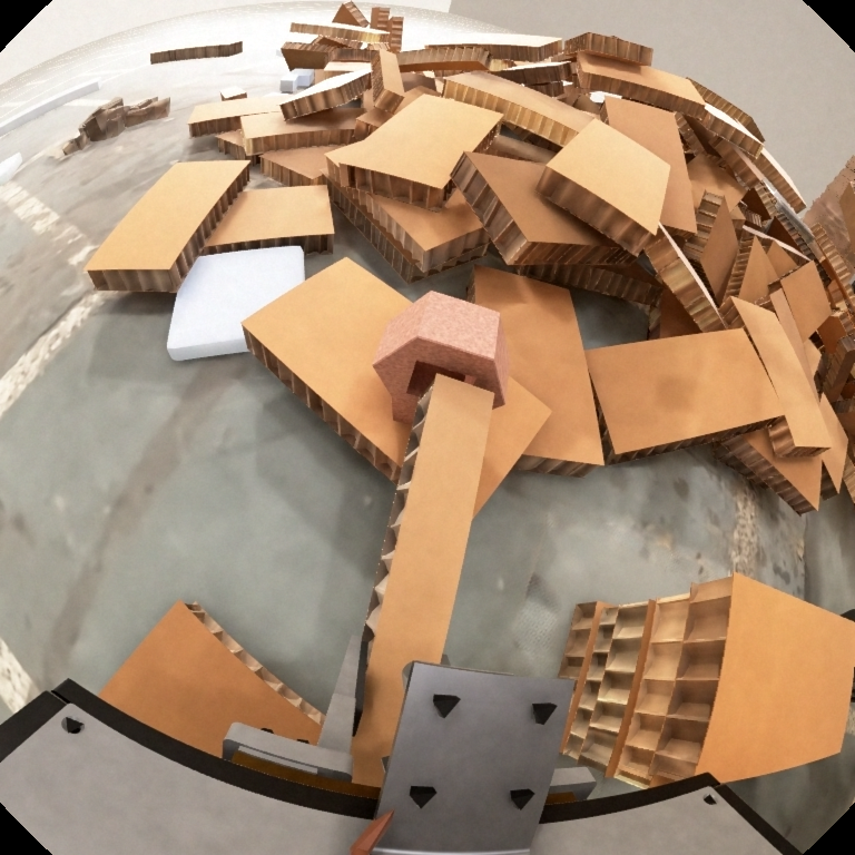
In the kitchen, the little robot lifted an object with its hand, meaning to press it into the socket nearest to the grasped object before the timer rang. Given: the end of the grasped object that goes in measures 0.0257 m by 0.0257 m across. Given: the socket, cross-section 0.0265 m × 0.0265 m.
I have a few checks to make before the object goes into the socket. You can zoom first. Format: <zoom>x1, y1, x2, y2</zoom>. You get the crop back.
<zoom>250, 300, 590, 640</zoom>
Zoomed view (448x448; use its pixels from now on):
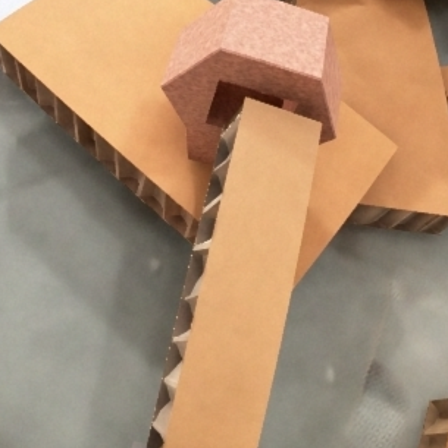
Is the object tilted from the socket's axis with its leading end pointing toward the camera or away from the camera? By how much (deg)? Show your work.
If it were straight, the object would be seen about 55° from end-on
It's seen about 65° from end-on
Its back end leans 65 - 55 = 10° away from the camera, so its leading end points toward the camera
Answer: Toward, 10°
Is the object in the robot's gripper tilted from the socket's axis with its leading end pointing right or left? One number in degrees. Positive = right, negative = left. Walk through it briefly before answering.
Leading end at (270, 124)
50 mm back along its center line: (238, 273)
If it were straight, that would be at (241, 266)
The difference has a component of 1.6 px left
At about 3.43 px/mm, that's 1.6 / 3.43 = 0.5 mm
Its back end leans asin(0.5 / 50) = 1° that way, so its leading end points right
Answer: 1
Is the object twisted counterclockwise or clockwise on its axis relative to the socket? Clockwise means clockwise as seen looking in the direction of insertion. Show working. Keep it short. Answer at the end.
Across its leading end, its midline runs from (233, 112) to (305, 136)
Matched to the socket, that would run from (232, 113) to (307, 134)
So it's rolled about 6° clockwise
Answer: Clockwise
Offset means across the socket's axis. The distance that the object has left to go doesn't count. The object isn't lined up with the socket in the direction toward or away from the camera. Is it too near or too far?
Too near
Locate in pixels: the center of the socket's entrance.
(249, 113)
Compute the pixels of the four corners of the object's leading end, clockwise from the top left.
(245, 96), (322, 123), (291, 147), (223, 125)
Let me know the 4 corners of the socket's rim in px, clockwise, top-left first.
(219, 79), (299, 103), (275, 143), (205, 123)
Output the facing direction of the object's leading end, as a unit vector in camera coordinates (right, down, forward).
[0.21, -0.92, 0.32]
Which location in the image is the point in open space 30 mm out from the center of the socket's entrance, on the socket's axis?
(231, 191)
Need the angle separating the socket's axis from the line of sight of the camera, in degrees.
54°
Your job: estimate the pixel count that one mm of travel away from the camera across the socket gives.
1.7
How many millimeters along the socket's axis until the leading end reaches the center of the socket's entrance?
4.1 mm
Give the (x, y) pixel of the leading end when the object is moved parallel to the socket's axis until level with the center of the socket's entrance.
(272, 114)
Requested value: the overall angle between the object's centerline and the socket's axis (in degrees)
10°
